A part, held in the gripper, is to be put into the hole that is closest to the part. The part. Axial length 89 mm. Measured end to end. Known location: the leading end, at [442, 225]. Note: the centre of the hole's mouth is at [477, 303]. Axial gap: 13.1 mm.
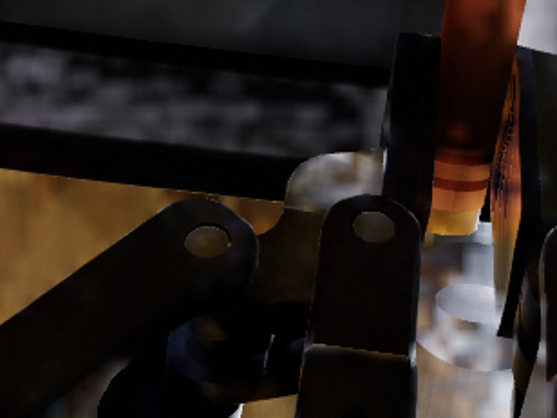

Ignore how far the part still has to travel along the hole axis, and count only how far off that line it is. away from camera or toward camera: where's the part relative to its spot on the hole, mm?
away from camera, 1.6 mm
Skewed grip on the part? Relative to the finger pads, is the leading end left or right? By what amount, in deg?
0°
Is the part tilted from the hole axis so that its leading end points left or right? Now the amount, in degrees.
0°
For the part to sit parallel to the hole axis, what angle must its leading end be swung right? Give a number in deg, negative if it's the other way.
0
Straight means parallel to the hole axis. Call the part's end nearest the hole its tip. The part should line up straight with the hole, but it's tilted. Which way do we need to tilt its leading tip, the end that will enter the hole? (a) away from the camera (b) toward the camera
a
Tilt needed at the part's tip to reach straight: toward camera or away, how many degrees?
Away, 6°
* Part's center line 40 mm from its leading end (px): [484, 8]
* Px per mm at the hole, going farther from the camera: 4.9
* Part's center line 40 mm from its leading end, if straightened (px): [480, 22]
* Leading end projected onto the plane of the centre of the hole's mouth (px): [430, 284]
